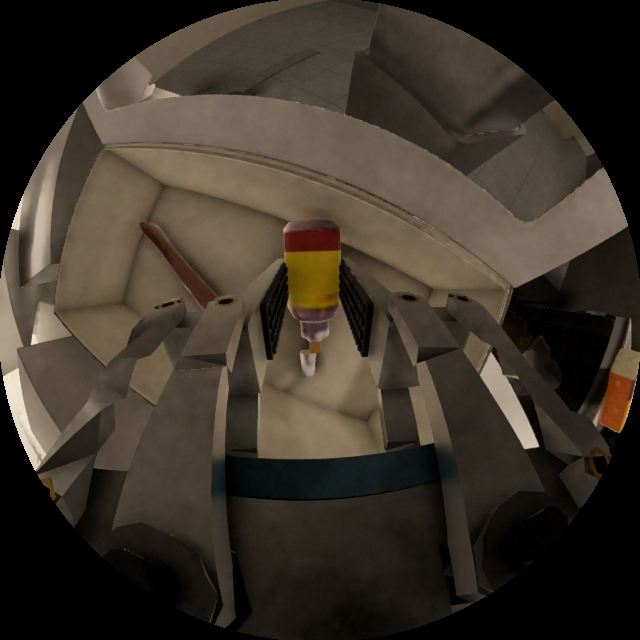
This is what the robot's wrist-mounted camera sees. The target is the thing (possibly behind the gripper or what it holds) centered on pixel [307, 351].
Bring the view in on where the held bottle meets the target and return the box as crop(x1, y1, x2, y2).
crop(260, 280, 360, 380)
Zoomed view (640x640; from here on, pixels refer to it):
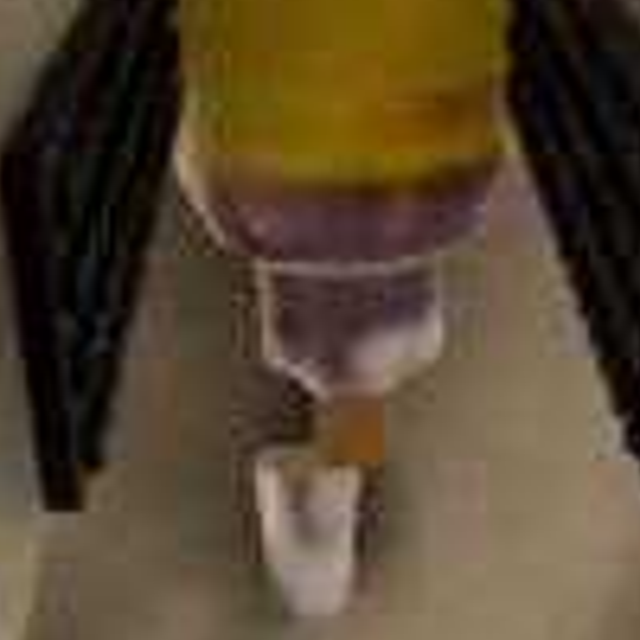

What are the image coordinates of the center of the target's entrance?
(305, 460)

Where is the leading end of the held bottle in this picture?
(355, 452)

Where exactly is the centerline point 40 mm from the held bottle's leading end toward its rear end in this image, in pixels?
(342, 66)

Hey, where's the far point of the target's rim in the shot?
(306, 448)

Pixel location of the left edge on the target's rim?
(263, 461)

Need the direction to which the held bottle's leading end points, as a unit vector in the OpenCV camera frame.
[0.02, 0.94, 0.33]

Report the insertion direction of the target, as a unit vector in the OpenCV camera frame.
[0.01, 0.99, 0.16]

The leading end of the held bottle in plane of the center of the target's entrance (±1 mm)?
yes

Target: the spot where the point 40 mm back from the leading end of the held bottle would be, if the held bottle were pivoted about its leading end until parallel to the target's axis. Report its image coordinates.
(348, 58)

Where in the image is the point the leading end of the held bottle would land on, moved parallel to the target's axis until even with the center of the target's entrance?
(355, 460)

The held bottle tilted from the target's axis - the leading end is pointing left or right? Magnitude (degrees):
right, 1°

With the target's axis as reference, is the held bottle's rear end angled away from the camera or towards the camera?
towards

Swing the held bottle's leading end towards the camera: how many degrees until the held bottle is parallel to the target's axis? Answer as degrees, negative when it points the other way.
10
